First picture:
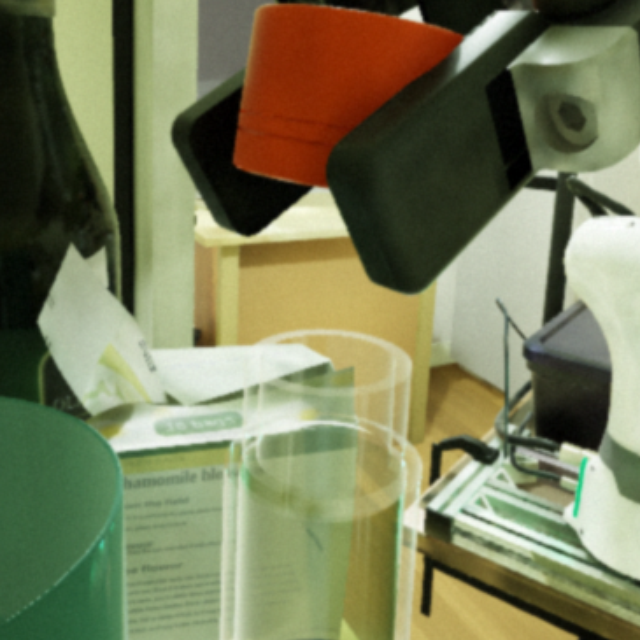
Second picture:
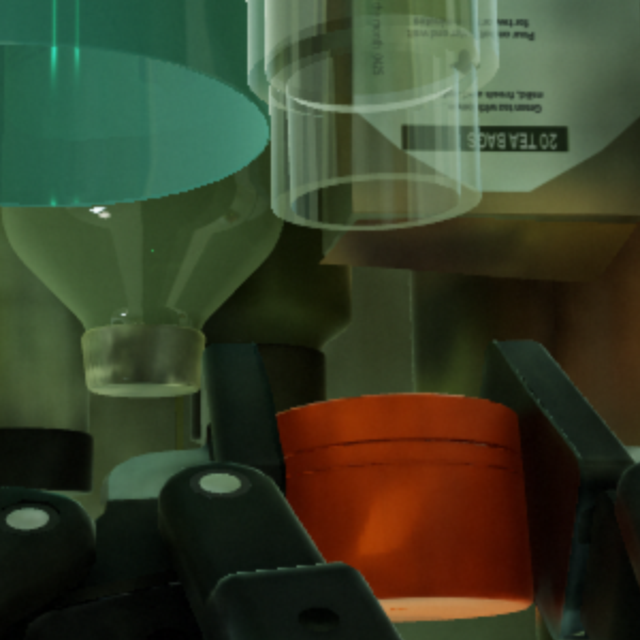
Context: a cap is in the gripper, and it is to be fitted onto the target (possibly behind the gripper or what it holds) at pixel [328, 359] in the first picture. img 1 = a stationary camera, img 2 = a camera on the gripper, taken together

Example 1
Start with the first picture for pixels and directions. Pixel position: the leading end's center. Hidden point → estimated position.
(340, 180)
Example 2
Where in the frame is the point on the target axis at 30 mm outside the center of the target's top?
(338, 168)
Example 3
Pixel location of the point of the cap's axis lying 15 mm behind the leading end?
(355, 78)
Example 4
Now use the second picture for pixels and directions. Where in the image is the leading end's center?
(383, 425)
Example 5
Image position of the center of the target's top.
(374, 204)
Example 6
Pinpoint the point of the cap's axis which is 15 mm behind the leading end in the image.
(392, 547)
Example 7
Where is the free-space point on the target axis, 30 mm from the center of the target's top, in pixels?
(381, 440)
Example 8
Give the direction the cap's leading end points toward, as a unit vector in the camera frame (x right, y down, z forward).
[-0.01, -0.96, 0.28]
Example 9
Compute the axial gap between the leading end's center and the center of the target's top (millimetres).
28.2
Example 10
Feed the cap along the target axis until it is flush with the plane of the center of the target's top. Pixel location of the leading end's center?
(376, 203)
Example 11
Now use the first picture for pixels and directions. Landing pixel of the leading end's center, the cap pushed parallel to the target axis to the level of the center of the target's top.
(331, 359)
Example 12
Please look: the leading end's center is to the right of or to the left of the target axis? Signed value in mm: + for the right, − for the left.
0.4
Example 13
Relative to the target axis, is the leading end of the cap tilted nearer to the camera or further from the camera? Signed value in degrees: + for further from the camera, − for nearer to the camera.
-4
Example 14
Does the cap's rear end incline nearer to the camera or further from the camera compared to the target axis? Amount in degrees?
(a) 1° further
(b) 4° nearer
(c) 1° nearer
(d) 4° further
d
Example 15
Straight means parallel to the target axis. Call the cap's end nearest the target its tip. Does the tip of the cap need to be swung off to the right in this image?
Yes.
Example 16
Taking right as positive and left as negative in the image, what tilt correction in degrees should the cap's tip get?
6°
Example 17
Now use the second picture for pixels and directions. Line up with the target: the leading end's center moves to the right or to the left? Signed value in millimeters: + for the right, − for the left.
-0.3
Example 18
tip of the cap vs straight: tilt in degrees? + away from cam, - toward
+7°
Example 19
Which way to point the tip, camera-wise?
Toward the camera.
